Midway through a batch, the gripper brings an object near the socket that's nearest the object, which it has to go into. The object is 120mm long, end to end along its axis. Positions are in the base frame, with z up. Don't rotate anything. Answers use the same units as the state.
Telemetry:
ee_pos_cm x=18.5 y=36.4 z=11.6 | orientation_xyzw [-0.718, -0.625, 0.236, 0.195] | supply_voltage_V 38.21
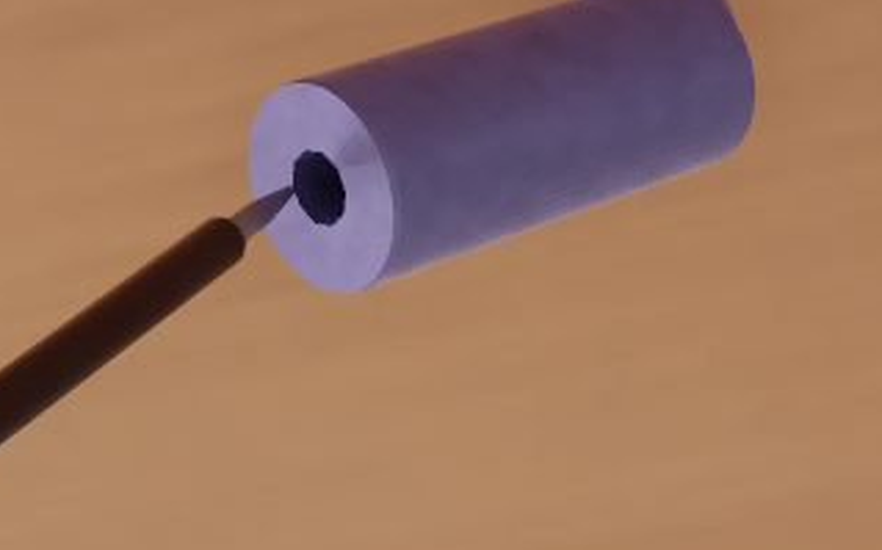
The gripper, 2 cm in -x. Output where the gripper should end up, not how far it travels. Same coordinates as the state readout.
x=16.5 y=36.4 z=11.6
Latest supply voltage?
38.21 V
